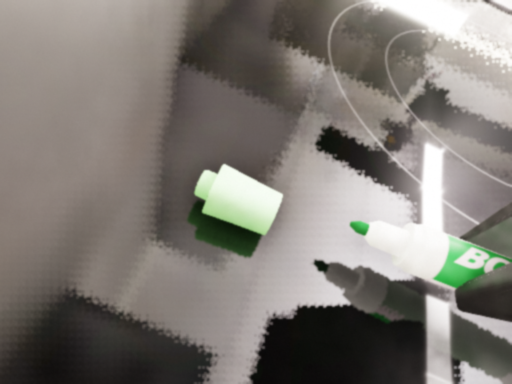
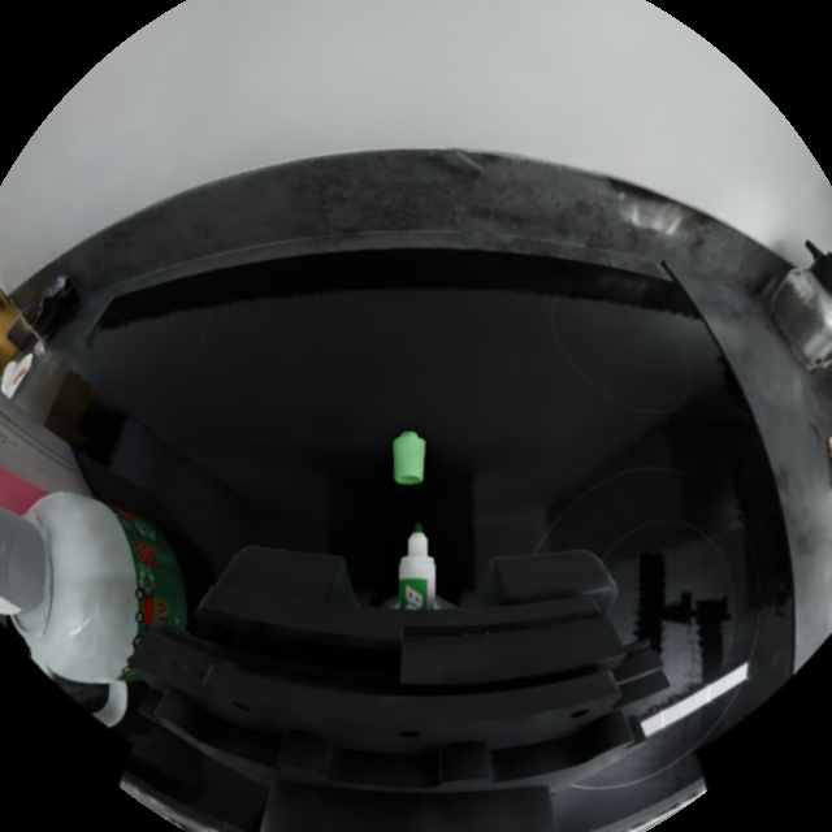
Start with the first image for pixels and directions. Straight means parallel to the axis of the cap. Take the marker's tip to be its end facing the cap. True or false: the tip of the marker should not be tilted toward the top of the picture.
False
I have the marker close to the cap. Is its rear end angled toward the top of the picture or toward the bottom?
Top
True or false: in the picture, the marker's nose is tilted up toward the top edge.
False
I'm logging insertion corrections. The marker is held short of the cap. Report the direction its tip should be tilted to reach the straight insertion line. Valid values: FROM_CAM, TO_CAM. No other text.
TO_CAM
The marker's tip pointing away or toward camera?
away
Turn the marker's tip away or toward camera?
toward
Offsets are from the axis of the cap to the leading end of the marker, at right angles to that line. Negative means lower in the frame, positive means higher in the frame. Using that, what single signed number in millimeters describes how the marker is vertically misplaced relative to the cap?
+8.1 mm
